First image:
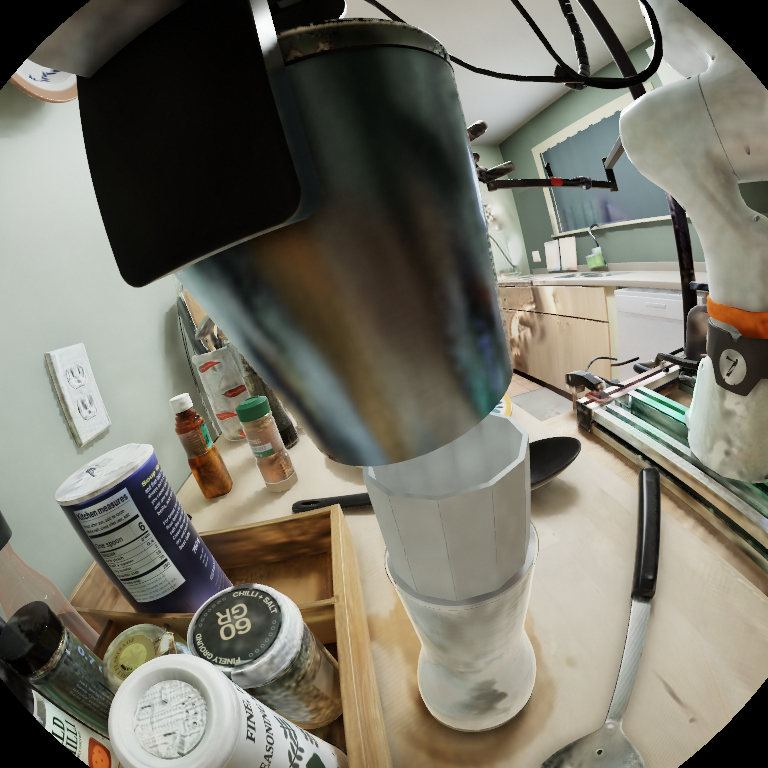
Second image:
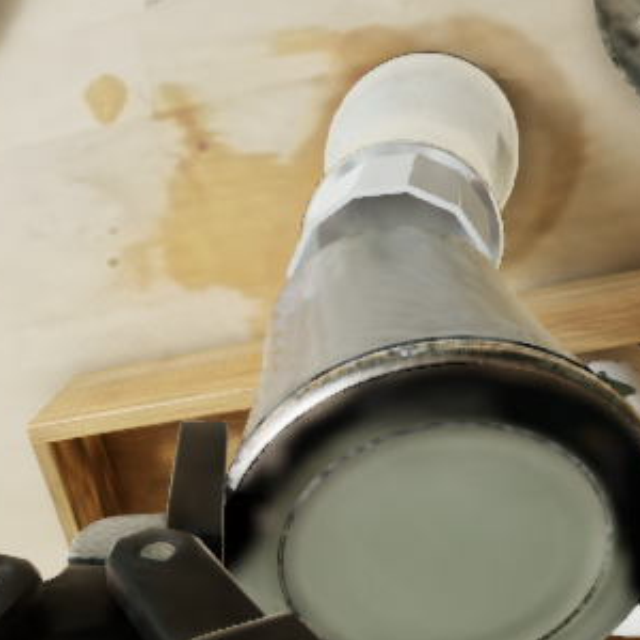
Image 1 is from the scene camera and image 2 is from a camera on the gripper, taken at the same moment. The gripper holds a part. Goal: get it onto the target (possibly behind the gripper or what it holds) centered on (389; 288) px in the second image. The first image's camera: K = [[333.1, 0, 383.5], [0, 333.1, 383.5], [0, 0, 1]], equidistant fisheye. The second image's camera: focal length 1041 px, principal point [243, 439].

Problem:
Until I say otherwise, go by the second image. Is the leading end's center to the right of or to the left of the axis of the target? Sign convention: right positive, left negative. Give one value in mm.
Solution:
2.7

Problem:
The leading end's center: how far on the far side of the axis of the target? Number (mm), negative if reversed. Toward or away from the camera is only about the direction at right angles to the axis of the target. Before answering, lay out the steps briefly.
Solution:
The second image: leading end at [390, 342], target at [389, 288]
The first image: leading end at [407, 387], target at [443, 445]
Let g be the gap along the axis, d the offset away from the second image's camera, and s the offset to the right in the second image
s ≈ 2.7 mm
In the second image it looks 9.8 mm out along the axis: 0.3 g + 0.96 d - 0.02 s = 9.8
In the first image it looks 14.1 mm out along the axis: 0.87 g + 0.09 d - 0.48 s = 14.1
Solving: g = 17.2 mm, d = 4.9 mm
Final answer: 4.9

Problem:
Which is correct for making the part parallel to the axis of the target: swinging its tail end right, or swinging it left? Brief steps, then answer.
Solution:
Leading end at [390, 342]
50 mm back along its center line: [430, 506]
If it were straight, that would be at [365, 457]
The difference has a component of 75.5 px right
At about 6.84 px/mm, that's 75.5 / 6.84 = 11.0 mm
Its tail end leans asin(11.0 / 50) = 13° that way, so its leading end points left
Final answer: left

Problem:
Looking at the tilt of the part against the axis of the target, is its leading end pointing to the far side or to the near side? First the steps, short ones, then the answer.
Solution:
Leading end at [390, 342]
50 mm back along its center line: [430, 506]
If it were straight, that would be at [365, 457]
The difference has a component of 37.9 px to the far side
At about 6.02 px/mm, that's 37.9 / 6.02 = 6.3 mm
Its tail end leans asin(6.3 / 50) = 7° that way, so its leading end points to the near side
Final answer: near side
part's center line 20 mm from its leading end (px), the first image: [370, 307]
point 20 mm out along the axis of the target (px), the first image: [428, 368]
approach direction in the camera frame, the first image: [0.23, 0.93, 0.29]
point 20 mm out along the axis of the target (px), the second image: [381, 319]
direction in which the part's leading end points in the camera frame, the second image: [0.00, -0.57, 0.82]
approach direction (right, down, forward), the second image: [0.20, -0.42, 0.89]
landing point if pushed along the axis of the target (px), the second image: [396, 314]
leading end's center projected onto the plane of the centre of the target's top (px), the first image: [422, 453]

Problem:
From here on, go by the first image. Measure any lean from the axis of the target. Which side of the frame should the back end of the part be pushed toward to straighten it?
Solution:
Right

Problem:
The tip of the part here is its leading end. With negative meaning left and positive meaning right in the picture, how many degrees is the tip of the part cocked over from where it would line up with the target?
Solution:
10°
